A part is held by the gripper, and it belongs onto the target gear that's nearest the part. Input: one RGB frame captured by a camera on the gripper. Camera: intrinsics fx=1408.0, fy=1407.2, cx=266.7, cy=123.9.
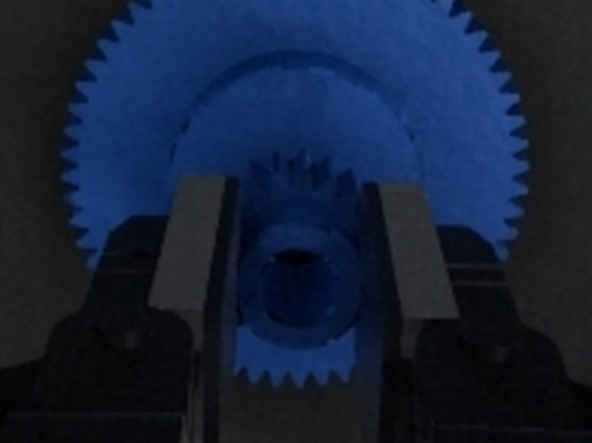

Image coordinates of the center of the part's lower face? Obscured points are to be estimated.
[296, 233]
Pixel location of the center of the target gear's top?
[295, 195]
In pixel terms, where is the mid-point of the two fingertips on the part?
[298, 283]
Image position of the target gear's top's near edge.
[292, 65]
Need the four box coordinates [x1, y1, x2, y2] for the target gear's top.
[165, 67, 424, 318]
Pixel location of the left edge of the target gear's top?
[163, 198]
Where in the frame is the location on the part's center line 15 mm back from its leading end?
[298, 272]
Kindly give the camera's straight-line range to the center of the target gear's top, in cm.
17.6 cm
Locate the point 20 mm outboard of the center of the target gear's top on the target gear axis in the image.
[296, 249]
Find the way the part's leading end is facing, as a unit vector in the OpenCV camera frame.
[0.00, -0.23, 0.97]
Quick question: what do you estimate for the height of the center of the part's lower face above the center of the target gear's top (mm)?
1.5
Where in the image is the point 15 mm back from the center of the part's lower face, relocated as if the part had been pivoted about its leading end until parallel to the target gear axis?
[297, 275]
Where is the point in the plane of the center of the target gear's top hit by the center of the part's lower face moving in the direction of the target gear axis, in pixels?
[296, 229]
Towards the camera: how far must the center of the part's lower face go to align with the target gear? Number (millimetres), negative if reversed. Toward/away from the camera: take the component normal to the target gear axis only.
4.5
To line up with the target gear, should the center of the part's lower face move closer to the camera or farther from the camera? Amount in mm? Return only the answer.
4.5 mm closer
